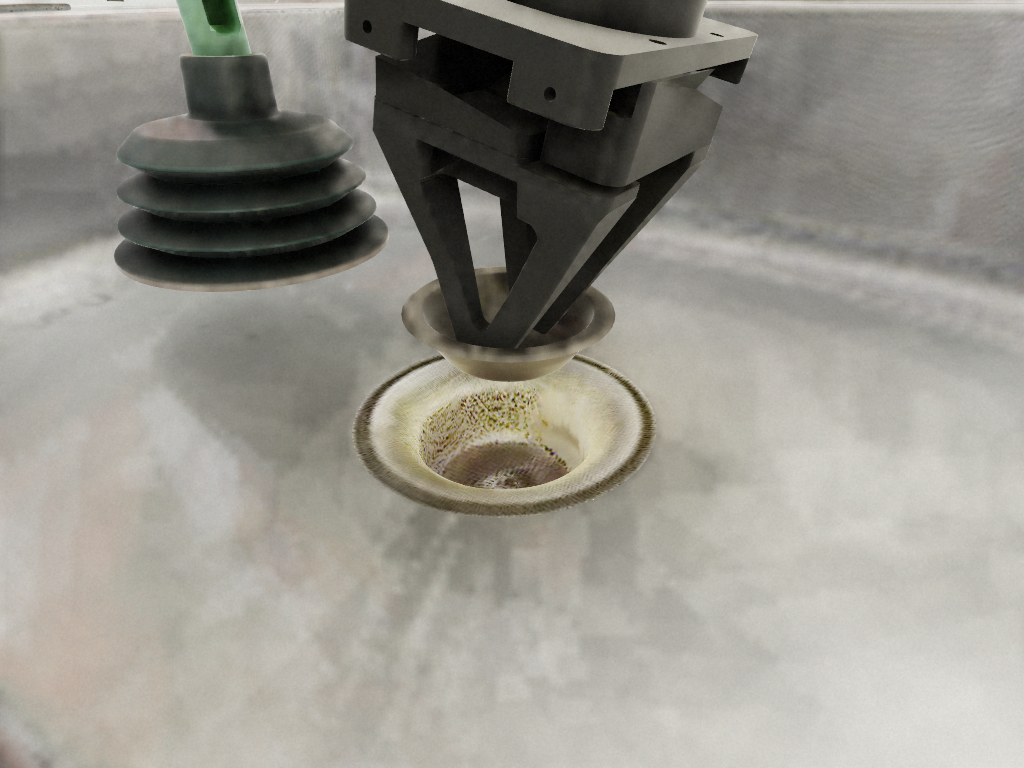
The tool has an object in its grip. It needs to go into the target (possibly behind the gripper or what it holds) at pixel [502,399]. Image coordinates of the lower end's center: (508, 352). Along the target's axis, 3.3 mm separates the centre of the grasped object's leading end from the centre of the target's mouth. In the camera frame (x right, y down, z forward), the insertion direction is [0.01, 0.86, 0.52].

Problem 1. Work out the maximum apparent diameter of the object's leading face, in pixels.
122

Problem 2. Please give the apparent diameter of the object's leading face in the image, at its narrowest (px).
61

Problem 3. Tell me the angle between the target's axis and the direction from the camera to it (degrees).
57

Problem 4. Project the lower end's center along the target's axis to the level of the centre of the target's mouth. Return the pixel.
(508, 361)

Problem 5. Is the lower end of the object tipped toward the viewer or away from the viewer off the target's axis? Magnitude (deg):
1 deg away

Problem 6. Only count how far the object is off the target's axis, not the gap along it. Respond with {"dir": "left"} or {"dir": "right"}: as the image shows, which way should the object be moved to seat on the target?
{"dir": "left"}

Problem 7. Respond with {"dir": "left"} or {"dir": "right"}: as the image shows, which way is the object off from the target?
{"dir": "right"}

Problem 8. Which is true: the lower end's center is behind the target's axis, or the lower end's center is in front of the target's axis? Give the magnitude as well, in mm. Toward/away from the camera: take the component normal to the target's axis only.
24.6 mm behind

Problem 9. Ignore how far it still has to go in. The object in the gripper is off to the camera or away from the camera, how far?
Away from the camera, 24.6 mm.

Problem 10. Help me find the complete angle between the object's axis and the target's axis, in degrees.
2

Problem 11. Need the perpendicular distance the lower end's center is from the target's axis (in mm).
24.7
